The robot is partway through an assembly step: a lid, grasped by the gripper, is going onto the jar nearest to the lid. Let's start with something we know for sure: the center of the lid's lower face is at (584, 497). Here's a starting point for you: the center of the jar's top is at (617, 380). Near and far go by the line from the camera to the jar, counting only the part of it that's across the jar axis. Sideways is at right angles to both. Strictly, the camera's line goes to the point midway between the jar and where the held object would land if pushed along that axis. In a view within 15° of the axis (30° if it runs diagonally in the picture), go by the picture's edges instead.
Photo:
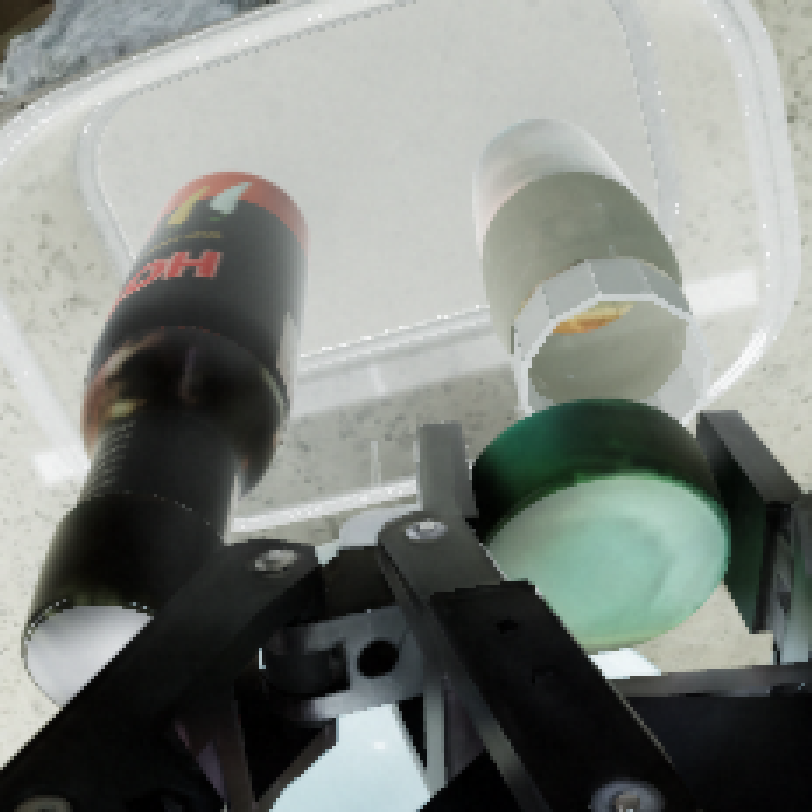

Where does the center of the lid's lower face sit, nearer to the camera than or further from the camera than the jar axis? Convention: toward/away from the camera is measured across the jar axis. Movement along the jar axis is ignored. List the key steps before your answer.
Leading end at (584, 497), jar at (617, 380)
Gap along the axis ≈ 27.2 mm
Pushed straight on, it lands at (560, 405)
Its miss has a component of 6.9 px further from the camera
Scale that way ≈ 4.46 px/mm
Offset = 6.9 / 4.46 = 1.5 mm
Answer: further
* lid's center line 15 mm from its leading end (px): (599, 562)
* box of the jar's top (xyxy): [520, 293, 711, 459]
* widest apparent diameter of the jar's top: 197 px
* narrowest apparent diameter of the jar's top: 162 px
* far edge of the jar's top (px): (639, 455)
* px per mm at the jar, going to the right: 5.4
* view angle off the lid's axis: 43°
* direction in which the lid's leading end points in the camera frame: [-0.01, -0.63, 0.78]
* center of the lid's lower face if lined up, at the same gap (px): (649, 469)
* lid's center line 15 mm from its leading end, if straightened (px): (599, 559)
